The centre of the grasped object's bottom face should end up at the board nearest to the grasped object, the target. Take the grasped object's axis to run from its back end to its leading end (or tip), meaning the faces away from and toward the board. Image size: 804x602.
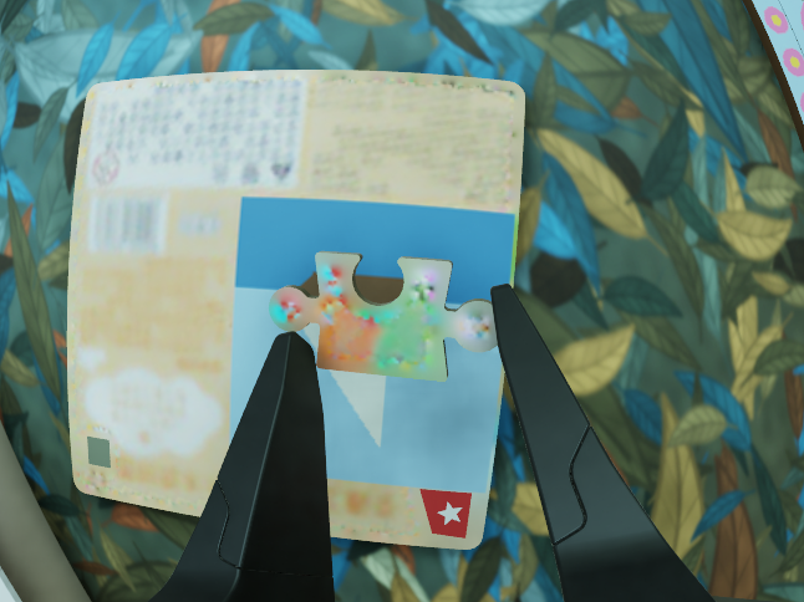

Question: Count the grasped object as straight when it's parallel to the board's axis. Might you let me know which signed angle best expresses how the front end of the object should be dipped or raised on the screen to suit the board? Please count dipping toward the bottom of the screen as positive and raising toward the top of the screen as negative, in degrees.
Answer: +11°

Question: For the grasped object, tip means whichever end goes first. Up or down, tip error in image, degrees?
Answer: Up 11°

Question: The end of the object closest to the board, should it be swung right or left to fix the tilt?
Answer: It should be swung left.

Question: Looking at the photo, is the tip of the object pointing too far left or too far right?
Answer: It's pointing too far right.

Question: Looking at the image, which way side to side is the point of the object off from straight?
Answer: Right

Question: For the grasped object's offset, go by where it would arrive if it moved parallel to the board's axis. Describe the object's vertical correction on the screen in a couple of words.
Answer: Move it up

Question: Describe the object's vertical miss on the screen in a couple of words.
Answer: Too far down

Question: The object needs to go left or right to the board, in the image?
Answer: Left
